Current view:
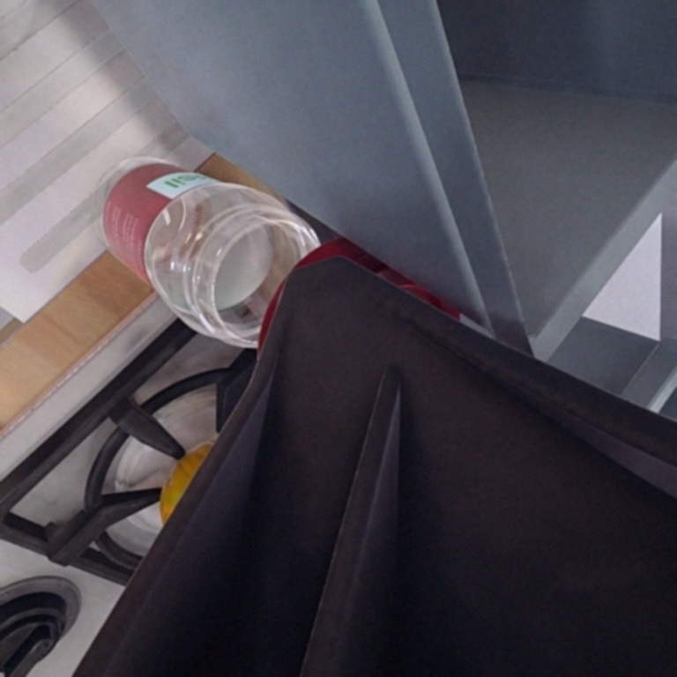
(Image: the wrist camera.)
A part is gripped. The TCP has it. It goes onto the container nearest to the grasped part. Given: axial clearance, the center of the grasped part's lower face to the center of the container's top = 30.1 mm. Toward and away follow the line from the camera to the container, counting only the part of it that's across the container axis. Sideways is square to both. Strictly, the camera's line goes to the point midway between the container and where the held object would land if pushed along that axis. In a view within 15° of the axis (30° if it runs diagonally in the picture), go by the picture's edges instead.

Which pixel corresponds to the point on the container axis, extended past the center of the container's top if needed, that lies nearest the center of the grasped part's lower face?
(338, 324)
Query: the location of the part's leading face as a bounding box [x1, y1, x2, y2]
[256, 234, 410, 415]
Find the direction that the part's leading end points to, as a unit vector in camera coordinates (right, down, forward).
[-0.62, -0.38, 0.69]
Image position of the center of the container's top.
(270, 285)
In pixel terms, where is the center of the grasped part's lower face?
(341, 330)
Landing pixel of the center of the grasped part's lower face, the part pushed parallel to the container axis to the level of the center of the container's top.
(273, 289)
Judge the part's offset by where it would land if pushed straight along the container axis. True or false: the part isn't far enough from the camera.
False
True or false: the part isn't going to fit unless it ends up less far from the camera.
True
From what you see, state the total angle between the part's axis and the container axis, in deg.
1
